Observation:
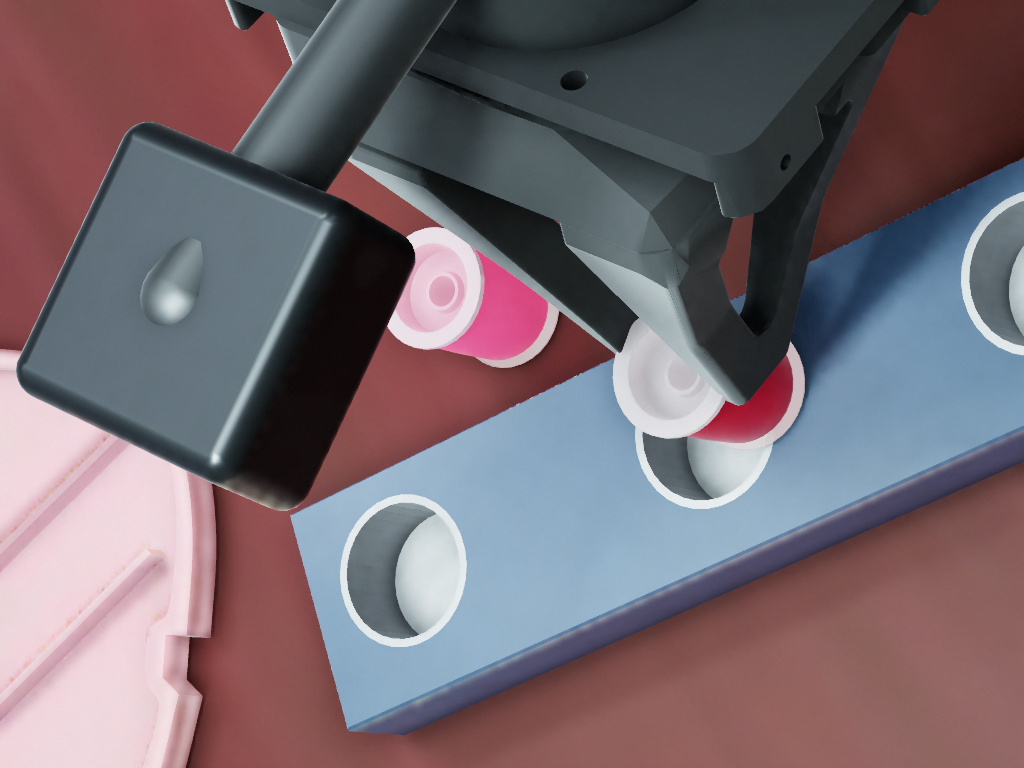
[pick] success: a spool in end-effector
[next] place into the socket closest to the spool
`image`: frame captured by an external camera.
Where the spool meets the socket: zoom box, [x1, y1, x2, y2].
[600, 180, 950, 530]
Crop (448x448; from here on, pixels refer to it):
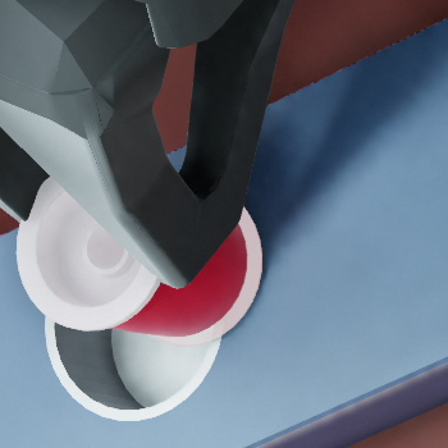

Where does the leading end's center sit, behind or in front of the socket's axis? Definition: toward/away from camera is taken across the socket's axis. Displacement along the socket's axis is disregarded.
in front

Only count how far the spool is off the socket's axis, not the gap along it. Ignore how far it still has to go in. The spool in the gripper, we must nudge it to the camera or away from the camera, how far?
Away from the camera, 7.6 mm.
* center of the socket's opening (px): [133, 318]
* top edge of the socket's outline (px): [155, 228]
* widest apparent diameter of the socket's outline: 184 px
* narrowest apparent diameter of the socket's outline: 158 px
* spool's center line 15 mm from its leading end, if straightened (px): [136, 250]
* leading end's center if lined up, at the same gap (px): [128, 317]

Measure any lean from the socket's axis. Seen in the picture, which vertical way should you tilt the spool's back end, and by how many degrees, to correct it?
Up, 2°

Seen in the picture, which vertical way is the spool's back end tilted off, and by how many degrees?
Down, 2°

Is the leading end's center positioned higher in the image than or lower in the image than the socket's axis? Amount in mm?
higher, 9.1 mm

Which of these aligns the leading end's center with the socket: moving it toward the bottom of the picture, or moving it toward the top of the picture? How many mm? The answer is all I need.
down, 9.1 mm

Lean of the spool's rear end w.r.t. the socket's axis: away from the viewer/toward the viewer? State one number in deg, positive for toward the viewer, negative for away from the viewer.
0
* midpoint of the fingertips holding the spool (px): [132, 225]
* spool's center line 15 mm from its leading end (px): [136, 253]
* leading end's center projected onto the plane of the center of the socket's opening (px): [195, 265]
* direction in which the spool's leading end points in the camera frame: [0.54, 0.09, 0.84]
